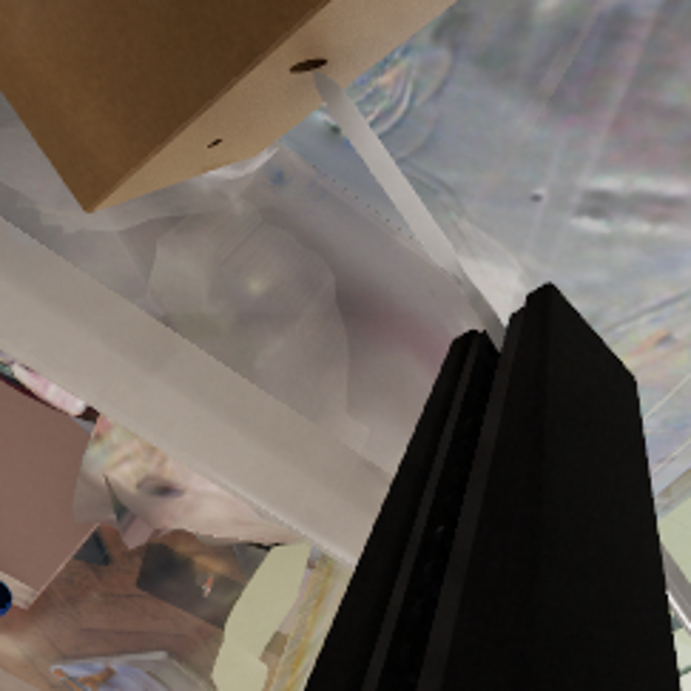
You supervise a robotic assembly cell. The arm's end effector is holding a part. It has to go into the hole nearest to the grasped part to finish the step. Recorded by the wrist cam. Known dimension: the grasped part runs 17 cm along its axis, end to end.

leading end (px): [318, 73]
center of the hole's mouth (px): [309, 65]
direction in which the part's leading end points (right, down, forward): [-0.57, -0.82, 0.01]
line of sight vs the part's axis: 71°

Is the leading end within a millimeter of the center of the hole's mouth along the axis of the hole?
yes
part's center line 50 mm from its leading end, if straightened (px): [497, 361]
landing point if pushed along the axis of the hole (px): [317, 71]

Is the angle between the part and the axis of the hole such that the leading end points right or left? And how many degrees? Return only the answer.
left, 3°

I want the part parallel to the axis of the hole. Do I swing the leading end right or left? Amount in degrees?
right, 3°

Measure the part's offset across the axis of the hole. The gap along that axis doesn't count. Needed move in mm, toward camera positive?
5.2 mm

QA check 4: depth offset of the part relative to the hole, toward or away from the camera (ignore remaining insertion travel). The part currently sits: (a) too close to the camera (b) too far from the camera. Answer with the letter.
b

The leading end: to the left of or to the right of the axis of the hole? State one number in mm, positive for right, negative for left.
0.5

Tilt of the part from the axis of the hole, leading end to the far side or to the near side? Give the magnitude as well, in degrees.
far side, 7°
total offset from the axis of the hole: 5.2 mm
